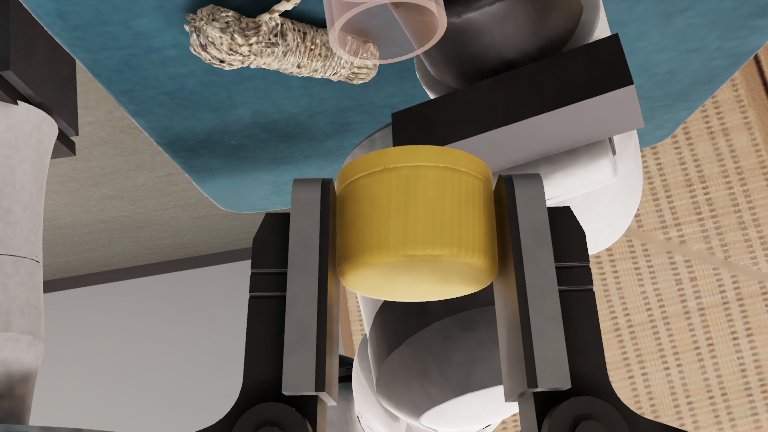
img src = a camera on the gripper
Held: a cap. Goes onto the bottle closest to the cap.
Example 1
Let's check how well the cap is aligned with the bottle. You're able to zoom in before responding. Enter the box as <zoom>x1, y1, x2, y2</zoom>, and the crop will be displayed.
<zoom>130, 0, 540, 410</zoom>
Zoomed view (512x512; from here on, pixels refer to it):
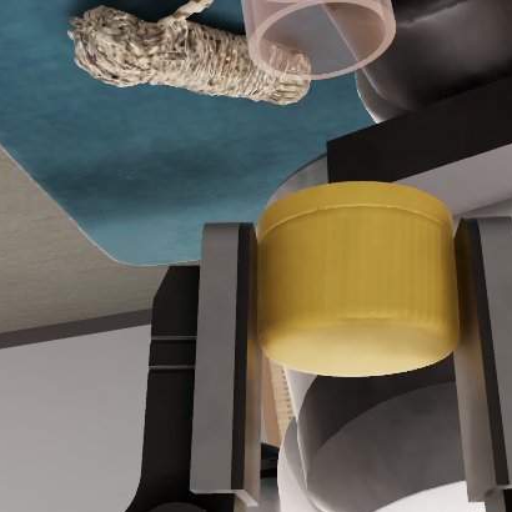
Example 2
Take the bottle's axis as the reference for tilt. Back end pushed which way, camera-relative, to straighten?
Away from the camera.
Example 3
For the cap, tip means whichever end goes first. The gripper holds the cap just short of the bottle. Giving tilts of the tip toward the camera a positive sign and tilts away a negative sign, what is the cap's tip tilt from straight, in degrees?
-8°
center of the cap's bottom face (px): [354, 228]
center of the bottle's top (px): [322, 42]
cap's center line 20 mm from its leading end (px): [358, 350]
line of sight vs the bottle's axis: 59°
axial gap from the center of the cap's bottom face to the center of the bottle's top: 33.7 mm
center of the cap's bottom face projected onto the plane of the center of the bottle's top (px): [319, 42]
